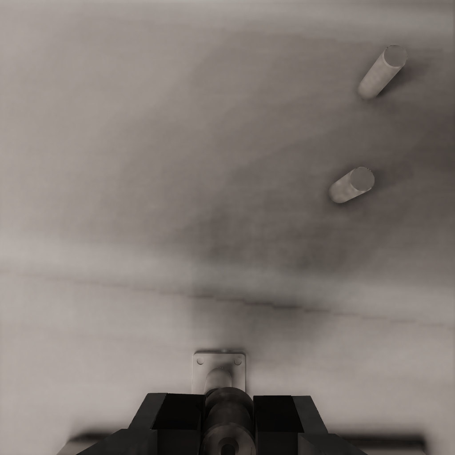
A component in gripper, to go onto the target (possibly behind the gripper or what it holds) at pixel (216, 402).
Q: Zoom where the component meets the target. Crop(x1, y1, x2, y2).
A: crop(170, 335, 290, 455)
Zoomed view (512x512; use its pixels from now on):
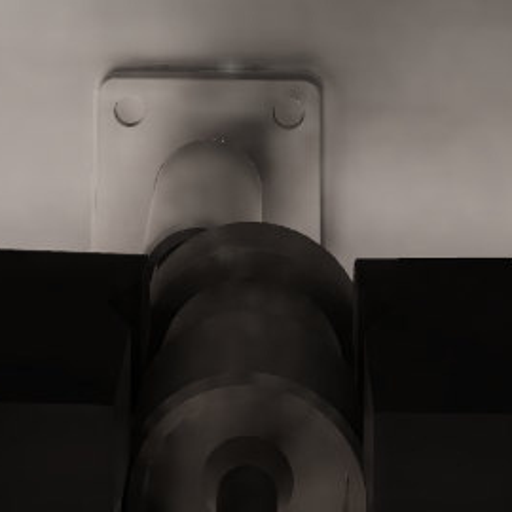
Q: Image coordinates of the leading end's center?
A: [252, 331]
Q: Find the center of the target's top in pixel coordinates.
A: [198, 288]
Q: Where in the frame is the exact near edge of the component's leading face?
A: [259, 217]
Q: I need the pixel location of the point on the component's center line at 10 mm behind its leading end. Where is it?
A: [248, 438]
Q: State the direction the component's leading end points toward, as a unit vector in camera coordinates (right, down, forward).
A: [0.03, 0.00, 1.00]
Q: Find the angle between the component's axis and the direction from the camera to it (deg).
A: 31
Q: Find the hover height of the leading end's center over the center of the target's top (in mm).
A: 1.3
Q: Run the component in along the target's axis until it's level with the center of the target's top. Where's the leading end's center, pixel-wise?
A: [252, 320]
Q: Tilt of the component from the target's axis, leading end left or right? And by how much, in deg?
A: 0°
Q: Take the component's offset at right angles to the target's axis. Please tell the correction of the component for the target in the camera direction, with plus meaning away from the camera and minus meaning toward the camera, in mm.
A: -1.8 mm
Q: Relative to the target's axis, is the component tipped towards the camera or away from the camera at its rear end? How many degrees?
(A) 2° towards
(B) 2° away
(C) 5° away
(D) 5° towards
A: C
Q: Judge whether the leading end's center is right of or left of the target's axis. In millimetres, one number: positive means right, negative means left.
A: 3.7
